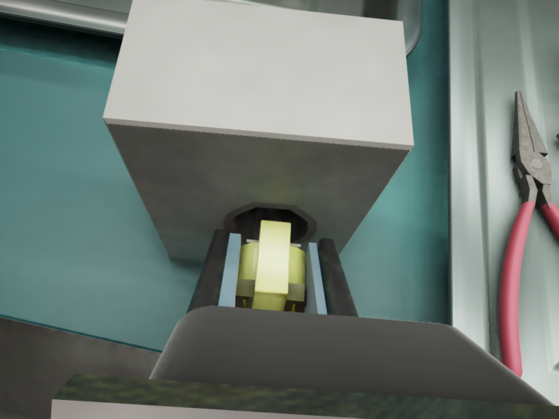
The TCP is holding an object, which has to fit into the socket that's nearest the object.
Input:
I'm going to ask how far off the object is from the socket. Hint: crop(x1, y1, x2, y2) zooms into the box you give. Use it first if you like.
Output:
crop(190, 170, 390, 370)
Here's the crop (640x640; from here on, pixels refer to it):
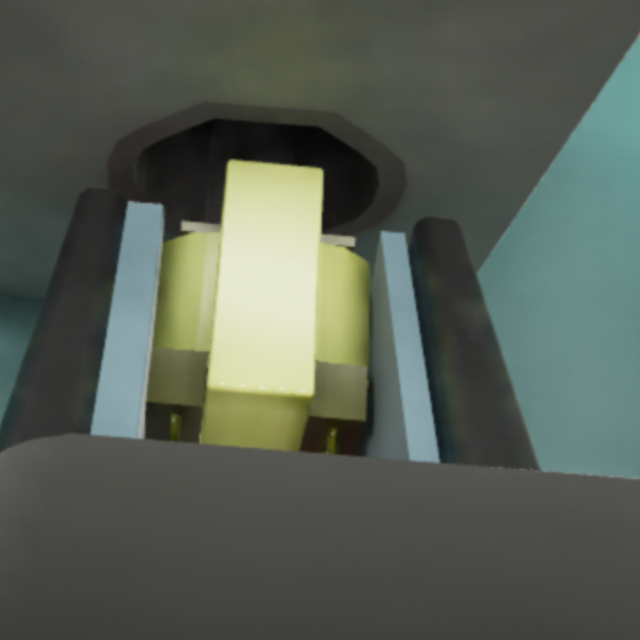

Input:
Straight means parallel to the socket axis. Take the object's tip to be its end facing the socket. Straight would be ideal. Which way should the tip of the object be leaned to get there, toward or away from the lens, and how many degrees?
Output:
Toward the lens, 10°

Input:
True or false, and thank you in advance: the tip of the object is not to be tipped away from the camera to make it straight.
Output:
True

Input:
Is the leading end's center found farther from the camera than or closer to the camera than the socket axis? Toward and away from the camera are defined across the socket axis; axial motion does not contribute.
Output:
closer

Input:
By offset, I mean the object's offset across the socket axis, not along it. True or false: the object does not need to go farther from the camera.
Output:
False

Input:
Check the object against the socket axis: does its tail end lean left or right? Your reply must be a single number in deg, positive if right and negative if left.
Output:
-1

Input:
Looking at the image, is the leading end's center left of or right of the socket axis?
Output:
right

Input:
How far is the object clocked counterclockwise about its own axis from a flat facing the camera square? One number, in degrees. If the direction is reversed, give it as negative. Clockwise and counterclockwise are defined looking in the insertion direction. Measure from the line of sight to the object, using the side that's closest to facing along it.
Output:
-3
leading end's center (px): (263, 237)
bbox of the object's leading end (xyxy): [211, 156, 324, 306]
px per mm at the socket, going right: 10.7
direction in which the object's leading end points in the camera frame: [0.05, -0.82, 0.57]

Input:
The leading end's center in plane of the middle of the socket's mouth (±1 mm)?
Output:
no
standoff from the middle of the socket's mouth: 6.1 mm
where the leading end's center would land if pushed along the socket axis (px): (267, 175)
